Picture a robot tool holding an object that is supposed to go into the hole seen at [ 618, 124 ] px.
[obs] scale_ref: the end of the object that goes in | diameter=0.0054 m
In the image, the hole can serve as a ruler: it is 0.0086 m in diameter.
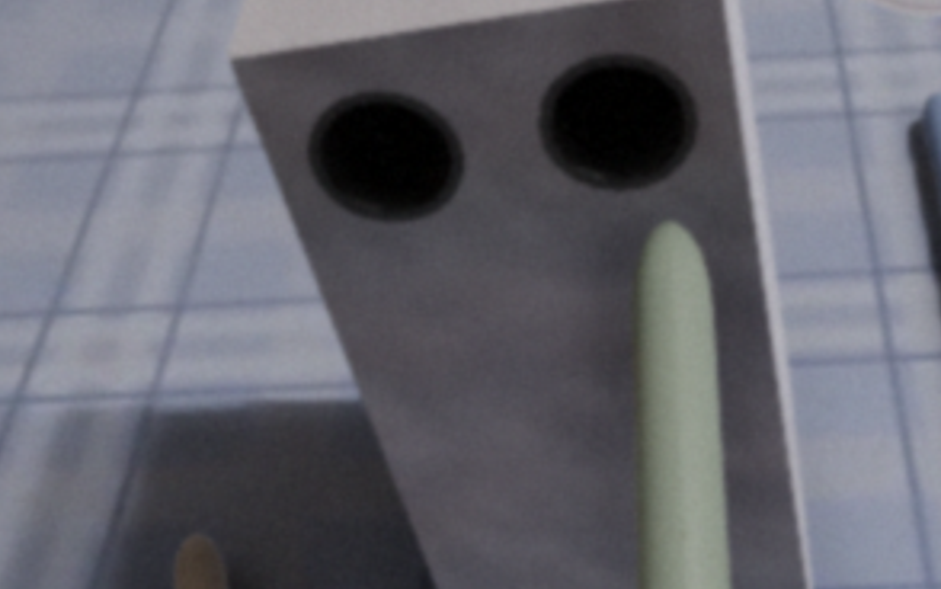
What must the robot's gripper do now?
Tilt the object's rear end 13.6 deg towards the camera, pivoting on its leading end. Shift the object 3.2 mm left and 6.9 mm towards the camera. Then slide it straight in.
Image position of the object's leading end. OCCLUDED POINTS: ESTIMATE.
(668, 225)
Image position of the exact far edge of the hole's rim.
(619, 180)
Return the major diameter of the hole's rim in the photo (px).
134
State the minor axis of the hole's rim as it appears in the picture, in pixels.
114
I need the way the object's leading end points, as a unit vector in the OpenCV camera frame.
[-0.02, -0.86, 0.51]
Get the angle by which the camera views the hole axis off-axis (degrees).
33.0
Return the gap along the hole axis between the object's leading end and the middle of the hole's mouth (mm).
1.6
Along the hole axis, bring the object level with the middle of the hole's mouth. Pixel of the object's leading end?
(668, 211)
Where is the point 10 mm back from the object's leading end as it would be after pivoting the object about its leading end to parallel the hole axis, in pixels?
(671, 321)
